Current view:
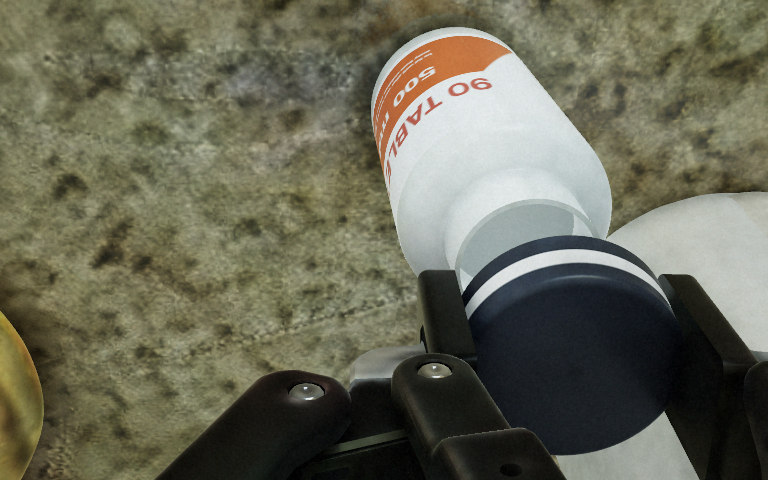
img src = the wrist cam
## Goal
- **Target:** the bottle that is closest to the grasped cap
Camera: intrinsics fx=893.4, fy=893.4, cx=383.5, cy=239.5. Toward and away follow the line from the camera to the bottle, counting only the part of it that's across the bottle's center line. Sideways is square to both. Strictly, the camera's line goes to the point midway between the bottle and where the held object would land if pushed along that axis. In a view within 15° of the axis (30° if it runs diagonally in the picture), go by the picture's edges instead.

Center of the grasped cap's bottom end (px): [558, 325]
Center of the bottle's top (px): [529, 266]
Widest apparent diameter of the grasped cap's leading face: 215 px
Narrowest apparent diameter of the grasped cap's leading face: 171 px
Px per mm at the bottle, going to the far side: 4.0
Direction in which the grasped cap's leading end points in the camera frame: [0.00, -0.50, 0.87]
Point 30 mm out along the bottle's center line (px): [568, 347]
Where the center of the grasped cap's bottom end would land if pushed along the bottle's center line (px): [529, 266]
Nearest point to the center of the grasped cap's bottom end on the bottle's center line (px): [558, 326]

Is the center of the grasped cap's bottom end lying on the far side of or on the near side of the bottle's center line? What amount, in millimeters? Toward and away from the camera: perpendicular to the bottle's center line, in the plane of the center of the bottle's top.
0 mm

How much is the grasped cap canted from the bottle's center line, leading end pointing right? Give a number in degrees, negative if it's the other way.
+6.1
